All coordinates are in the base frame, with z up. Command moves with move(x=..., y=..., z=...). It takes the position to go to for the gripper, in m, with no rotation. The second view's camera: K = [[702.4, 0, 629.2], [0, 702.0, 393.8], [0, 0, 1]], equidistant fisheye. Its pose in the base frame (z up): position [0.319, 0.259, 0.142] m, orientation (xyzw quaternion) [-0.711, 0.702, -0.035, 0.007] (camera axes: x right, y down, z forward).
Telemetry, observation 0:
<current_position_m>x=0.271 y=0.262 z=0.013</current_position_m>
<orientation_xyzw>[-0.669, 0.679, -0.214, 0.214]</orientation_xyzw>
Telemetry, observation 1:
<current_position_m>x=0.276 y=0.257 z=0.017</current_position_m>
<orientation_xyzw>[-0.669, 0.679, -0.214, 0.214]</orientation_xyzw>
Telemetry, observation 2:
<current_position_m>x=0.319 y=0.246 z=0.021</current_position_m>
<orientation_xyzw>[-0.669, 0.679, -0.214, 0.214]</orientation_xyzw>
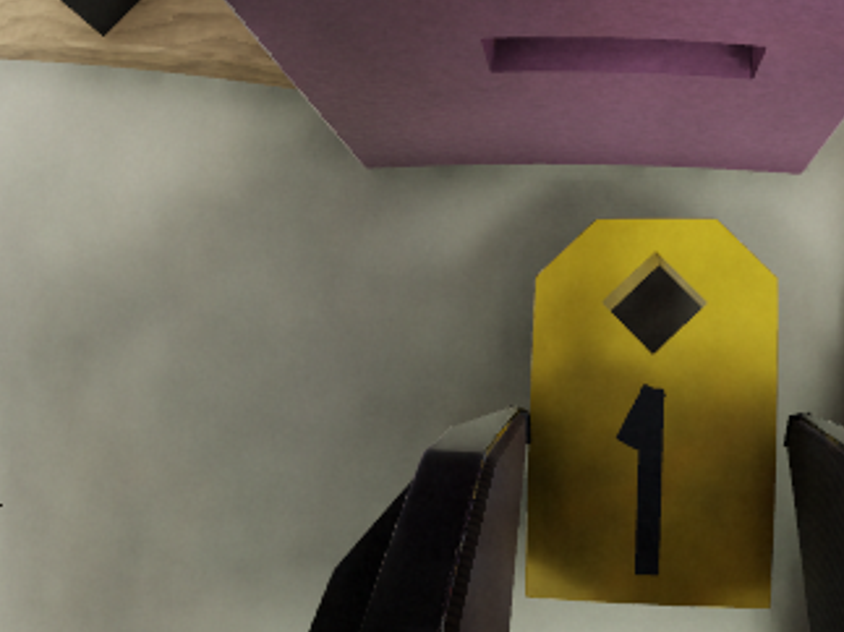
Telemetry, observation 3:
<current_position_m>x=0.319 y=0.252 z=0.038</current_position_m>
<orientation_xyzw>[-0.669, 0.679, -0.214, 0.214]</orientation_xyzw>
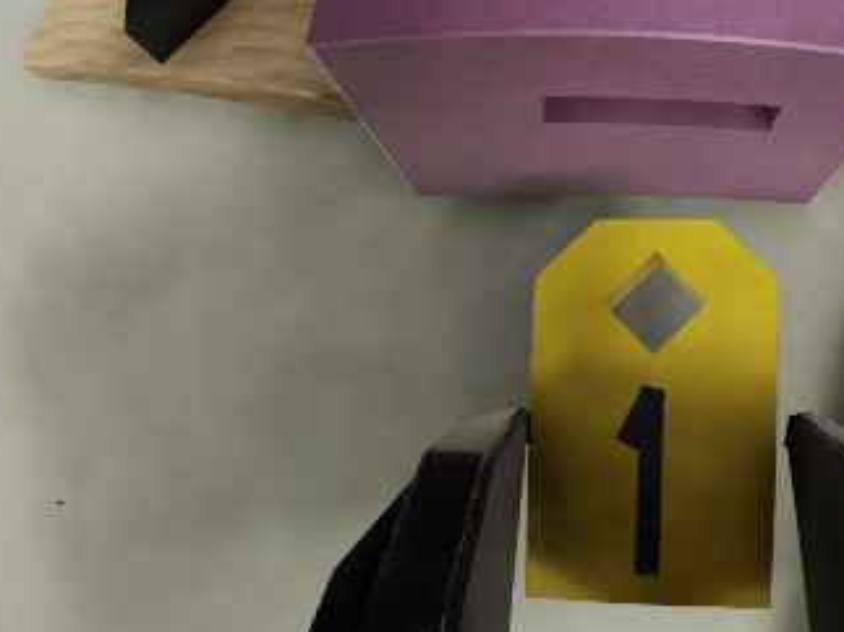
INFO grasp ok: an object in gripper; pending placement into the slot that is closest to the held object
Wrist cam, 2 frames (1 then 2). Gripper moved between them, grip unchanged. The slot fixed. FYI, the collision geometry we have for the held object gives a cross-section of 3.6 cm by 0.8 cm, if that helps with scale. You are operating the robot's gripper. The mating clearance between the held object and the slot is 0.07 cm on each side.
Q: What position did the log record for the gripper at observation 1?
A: x=0.276 y=0.257 z=0.017

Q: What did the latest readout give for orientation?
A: [-0.669, 0.679, -0.214, 0.214]
